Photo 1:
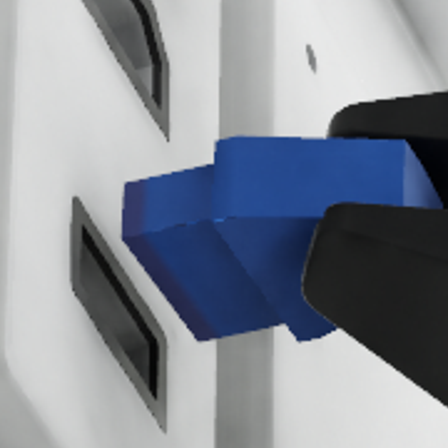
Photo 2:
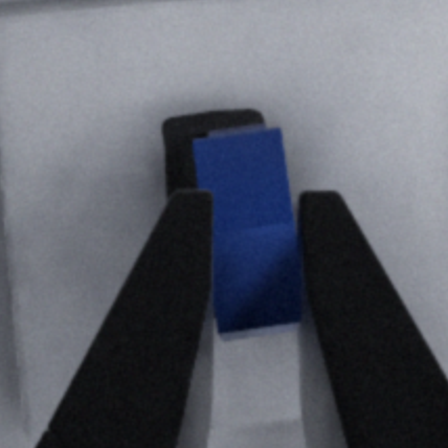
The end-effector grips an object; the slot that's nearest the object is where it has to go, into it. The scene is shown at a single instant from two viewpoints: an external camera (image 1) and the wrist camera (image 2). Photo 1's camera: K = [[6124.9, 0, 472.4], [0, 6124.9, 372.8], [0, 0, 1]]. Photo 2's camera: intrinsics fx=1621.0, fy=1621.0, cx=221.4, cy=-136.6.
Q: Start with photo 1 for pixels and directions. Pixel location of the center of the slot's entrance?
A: [119, 313]

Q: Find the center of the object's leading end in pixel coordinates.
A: [161, 263]

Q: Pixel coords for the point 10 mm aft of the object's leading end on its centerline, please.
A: [259, 242]

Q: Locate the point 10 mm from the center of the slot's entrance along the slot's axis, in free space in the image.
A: [218, 289]

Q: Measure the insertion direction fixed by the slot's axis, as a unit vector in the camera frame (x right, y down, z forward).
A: [-0.94, 0.22, 0.26]

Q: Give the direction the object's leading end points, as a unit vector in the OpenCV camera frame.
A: [-0.93, 0.19, 0.30]

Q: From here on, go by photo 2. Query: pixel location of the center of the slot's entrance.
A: [220, 214]

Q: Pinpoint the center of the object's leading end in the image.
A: [249, 207]

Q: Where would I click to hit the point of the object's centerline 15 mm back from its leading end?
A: [252, 244]

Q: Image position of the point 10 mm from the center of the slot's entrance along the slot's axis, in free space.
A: [225, 239]

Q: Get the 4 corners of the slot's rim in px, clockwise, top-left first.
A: [180, 134], [246, 128], [259, 293], [195, 300]

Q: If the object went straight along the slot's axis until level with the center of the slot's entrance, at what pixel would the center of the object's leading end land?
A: [246, 195]

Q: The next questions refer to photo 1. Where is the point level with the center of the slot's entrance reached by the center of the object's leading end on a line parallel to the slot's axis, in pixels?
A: [112, 275]

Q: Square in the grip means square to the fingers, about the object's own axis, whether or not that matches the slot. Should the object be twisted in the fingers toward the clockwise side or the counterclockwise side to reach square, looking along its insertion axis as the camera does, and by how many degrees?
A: the clockwise side, 9 degrees

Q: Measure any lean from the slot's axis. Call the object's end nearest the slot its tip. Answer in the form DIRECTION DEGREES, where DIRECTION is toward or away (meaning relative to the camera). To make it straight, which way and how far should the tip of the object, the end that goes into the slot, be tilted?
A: toward 3

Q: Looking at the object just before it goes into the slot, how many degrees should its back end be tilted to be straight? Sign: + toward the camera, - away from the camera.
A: -3°

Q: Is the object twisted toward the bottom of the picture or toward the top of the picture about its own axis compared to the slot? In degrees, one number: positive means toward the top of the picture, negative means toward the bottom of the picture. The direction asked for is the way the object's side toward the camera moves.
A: -4

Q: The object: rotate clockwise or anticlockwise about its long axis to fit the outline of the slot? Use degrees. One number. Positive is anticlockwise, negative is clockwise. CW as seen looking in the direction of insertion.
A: -4

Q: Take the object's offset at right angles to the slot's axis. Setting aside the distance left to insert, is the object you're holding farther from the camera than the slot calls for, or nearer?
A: Farther

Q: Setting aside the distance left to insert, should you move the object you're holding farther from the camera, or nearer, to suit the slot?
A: Nearer
